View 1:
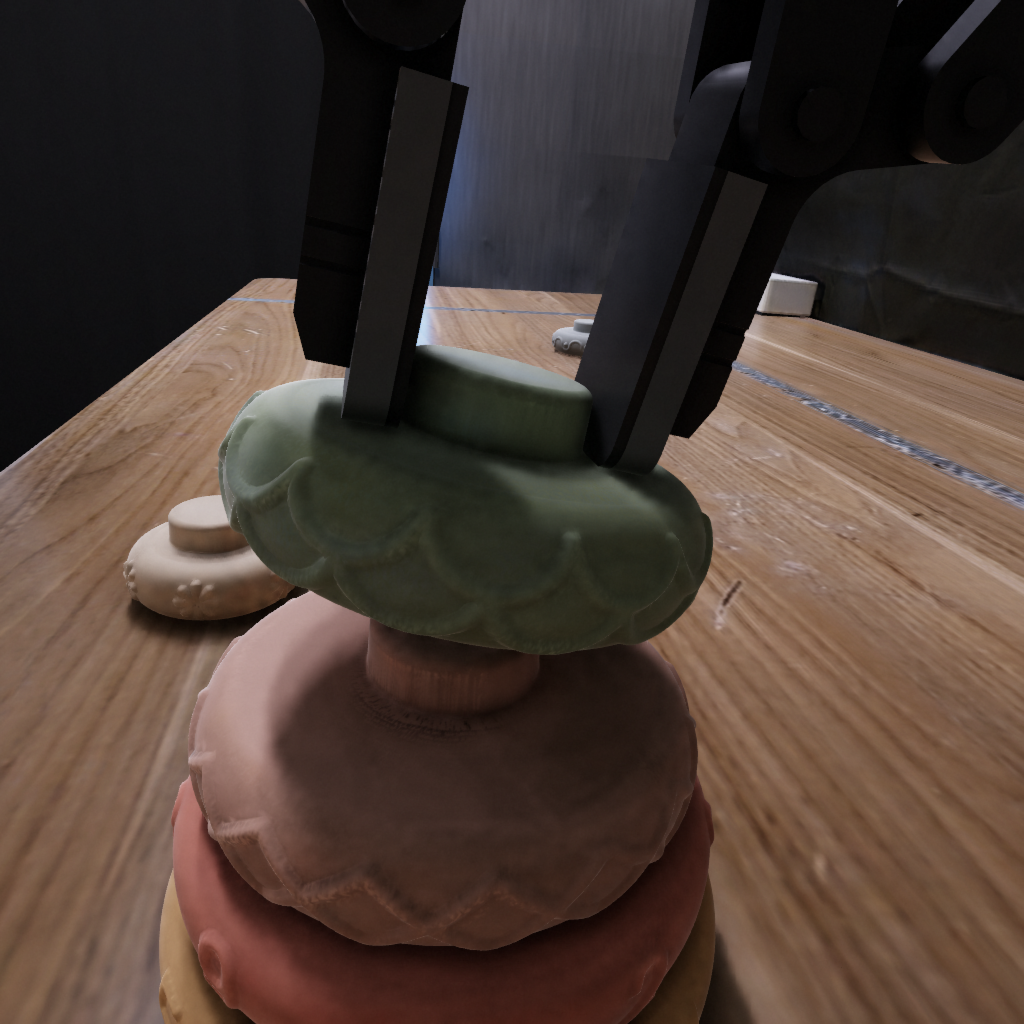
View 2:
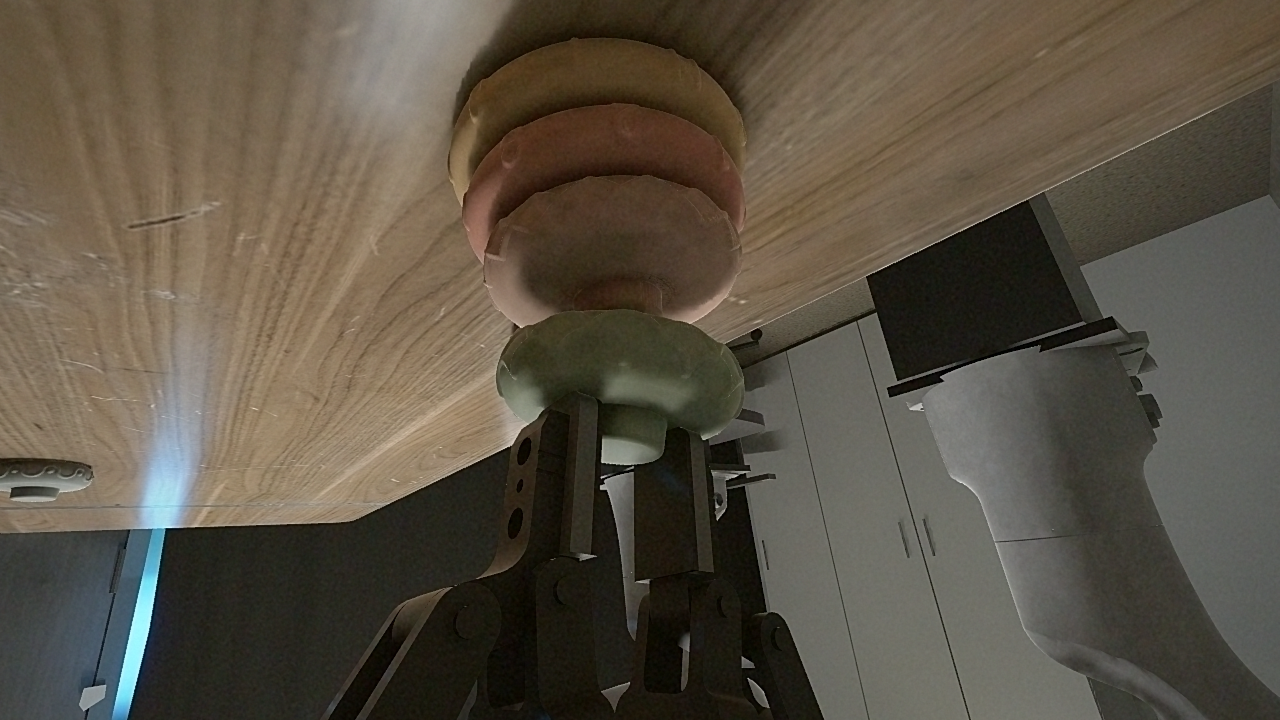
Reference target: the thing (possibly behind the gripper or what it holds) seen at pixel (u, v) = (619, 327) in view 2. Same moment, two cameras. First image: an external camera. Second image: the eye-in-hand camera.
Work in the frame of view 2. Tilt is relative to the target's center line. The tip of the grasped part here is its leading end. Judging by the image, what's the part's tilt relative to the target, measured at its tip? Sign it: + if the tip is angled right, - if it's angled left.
10°

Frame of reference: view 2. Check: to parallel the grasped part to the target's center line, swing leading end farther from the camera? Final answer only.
no

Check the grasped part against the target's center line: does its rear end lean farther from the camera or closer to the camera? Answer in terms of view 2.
closer

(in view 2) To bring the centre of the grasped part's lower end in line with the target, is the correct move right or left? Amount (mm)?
0 mm
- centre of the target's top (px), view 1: (456, 611)
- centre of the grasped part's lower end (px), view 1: (459, 546)
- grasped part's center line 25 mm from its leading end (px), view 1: (500, 377)
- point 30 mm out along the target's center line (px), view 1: (464, 419)
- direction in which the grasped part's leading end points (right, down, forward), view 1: [-0.24, 0.92, 0.30]
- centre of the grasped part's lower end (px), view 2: (623, 362)
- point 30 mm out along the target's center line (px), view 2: (630, 427)
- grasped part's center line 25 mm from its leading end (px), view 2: (615, 447)
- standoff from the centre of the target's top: 11 mm
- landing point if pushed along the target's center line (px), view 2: (619, 327)
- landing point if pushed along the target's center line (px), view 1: (456, 612)
